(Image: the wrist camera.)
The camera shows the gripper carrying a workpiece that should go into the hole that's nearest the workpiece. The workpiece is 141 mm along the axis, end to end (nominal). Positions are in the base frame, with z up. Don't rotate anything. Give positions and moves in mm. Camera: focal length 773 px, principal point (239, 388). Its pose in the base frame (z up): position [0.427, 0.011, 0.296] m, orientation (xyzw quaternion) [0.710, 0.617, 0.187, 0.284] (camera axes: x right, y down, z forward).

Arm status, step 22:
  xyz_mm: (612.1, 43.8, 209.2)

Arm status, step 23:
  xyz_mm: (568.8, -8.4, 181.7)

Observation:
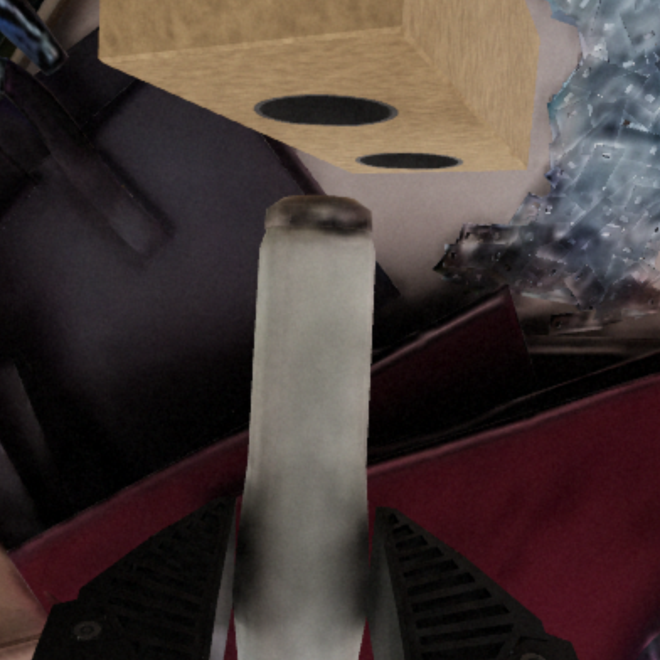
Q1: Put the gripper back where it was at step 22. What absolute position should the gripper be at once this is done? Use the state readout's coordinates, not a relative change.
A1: (612.1, 43.8, 209.2)
